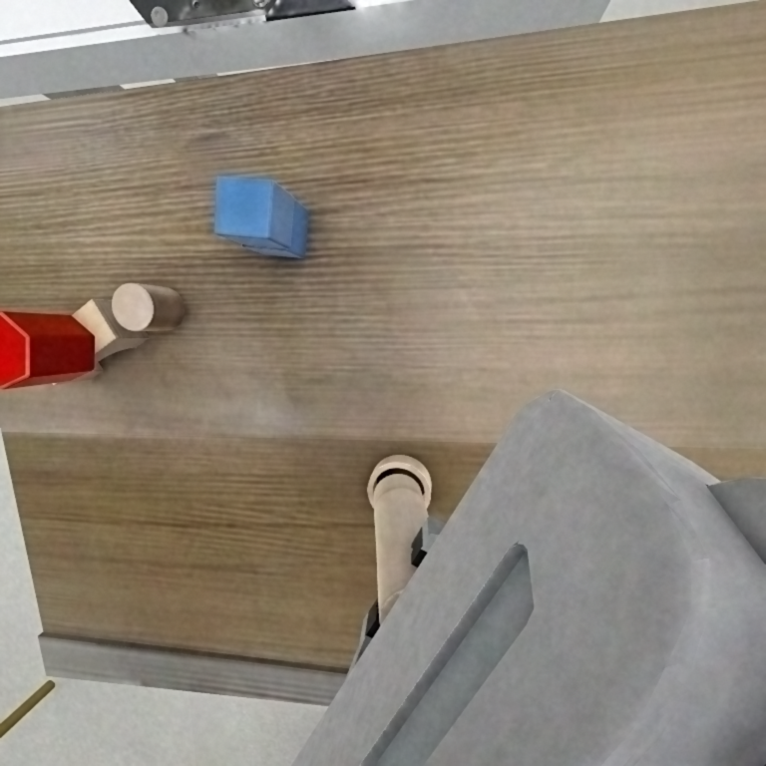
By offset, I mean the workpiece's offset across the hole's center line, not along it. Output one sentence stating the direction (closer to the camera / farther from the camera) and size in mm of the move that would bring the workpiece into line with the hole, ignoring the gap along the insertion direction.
Move it 1.9 mm farther from the camera.
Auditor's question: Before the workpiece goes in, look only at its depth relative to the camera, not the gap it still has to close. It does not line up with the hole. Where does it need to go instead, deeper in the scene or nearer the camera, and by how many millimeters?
Deeper in the scene, 1.9 mm
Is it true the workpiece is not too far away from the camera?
Yes
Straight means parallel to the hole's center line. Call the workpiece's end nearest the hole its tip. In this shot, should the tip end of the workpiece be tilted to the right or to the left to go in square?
It should be tilted to the right.
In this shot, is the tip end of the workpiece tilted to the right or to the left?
It's tilted to the left.
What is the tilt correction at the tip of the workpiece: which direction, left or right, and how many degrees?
Right, 12°
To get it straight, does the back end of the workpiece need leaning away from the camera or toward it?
Toward the camera
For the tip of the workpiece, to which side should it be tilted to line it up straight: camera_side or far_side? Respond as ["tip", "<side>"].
["tip", "far_side"]
